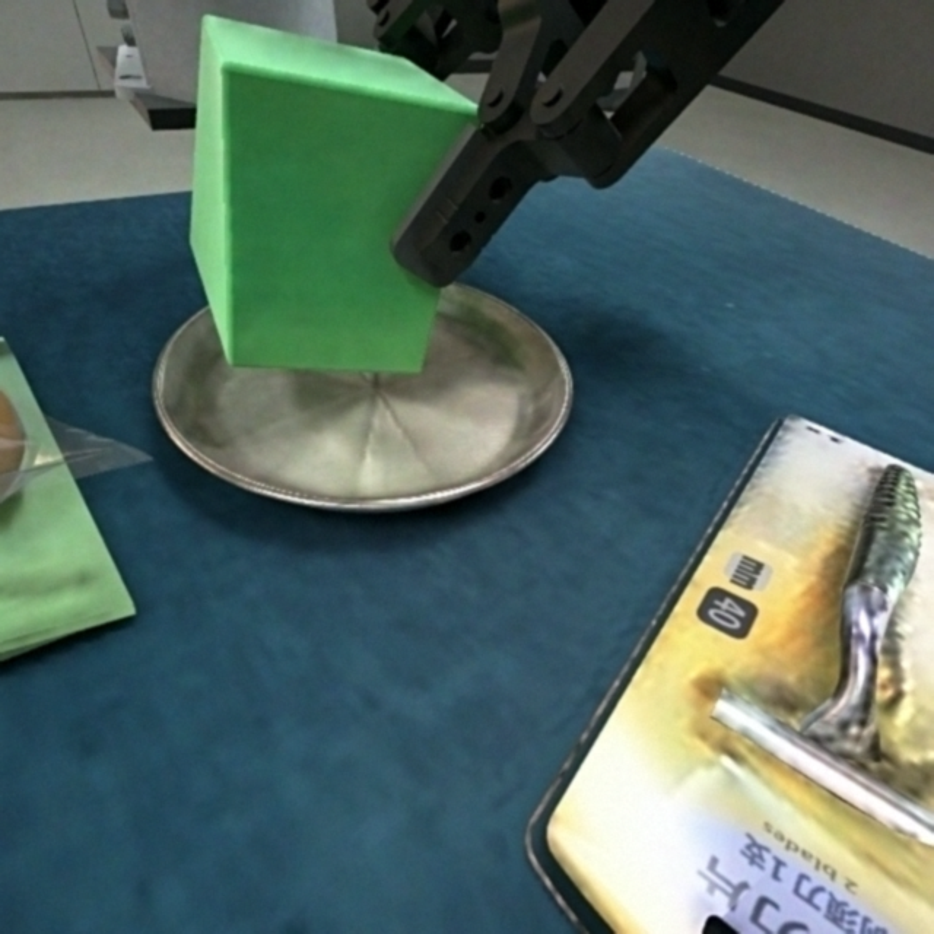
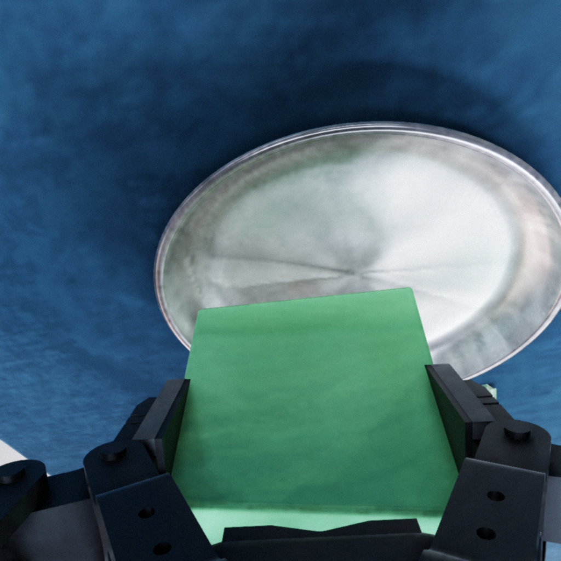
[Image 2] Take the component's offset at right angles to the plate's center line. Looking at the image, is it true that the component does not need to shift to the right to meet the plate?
No

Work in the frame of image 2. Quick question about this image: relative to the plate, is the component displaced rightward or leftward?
It's displaced leftward.

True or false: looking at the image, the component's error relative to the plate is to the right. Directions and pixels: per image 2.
False

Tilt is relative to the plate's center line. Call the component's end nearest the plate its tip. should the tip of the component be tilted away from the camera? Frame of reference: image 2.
no

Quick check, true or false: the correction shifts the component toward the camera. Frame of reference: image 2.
True

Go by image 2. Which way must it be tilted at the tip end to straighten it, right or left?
right
